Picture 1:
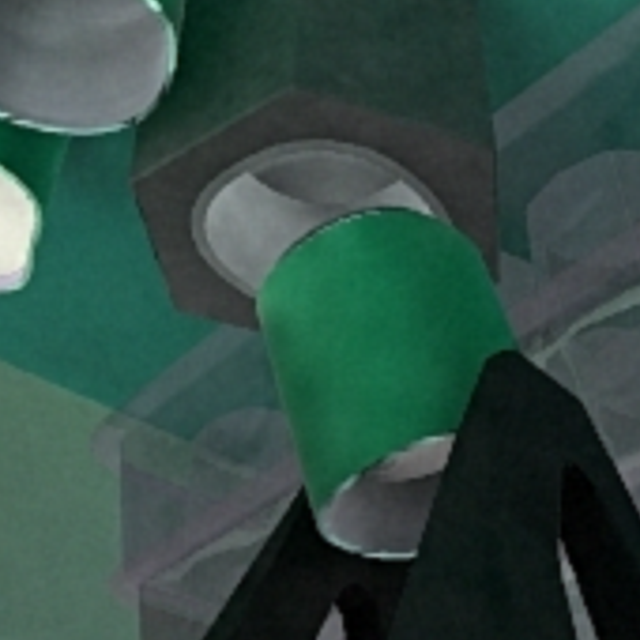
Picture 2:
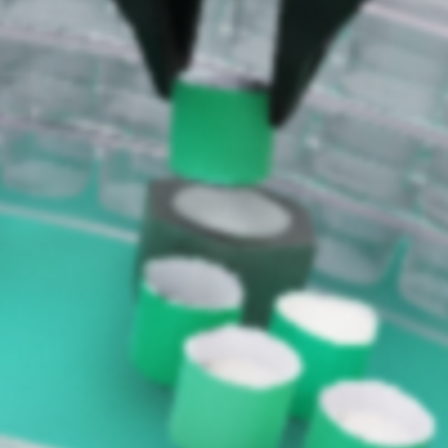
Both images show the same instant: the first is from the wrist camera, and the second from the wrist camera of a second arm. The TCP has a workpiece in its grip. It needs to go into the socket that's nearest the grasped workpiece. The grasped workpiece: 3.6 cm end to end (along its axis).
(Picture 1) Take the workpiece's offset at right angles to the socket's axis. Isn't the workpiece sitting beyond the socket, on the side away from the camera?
No

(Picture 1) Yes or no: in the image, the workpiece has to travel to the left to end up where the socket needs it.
Yes

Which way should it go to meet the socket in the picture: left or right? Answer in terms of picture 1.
Left

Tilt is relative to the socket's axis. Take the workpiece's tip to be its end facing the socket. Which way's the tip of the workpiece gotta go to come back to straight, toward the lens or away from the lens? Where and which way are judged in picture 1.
Away

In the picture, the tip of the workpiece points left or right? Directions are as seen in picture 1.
left

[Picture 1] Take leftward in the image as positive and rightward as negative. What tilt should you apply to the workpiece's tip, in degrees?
-14°

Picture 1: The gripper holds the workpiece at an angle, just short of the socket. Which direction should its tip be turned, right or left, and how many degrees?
Right, 14 degrees
